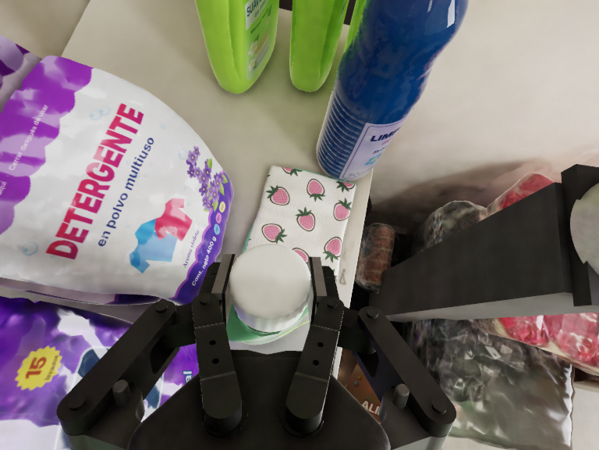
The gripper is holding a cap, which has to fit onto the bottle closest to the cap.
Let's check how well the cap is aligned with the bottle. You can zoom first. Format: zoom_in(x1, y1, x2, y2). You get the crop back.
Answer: zoom_in(170, 240, 310, 380)
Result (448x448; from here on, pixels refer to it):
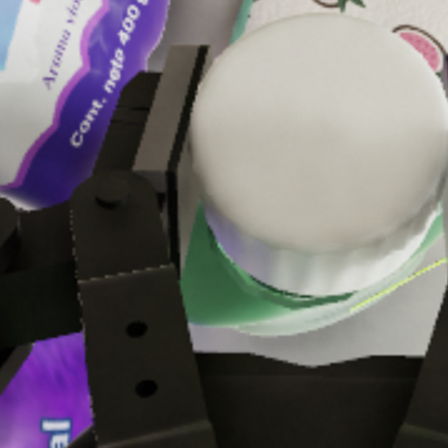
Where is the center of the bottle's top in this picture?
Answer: (304, 204)
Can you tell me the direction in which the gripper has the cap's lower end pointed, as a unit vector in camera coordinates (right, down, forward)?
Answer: [-0.08, 0.44, 0.89]
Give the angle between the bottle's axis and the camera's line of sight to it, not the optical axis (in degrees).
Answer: 4.1
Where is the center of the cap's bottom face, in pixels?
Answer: (321, 182)
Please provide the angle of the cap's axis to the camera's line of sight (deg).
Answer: 15.2
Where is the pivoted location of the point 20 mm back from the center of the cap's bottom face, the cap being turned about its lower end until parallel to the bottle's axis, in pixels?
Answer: (321, 171)
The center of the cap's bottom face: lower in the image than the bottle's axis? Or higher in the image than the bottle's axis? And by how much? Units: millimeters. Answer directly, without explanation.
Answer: 3.8 mm higher
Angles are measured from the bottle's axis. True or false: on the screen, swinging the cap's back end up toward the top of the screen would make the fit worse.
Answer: True
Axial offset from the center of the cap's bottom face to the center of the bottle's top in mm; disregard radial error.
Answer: Unclear from nearly end-on: about 0 to 22 mm. A look from the side would help.
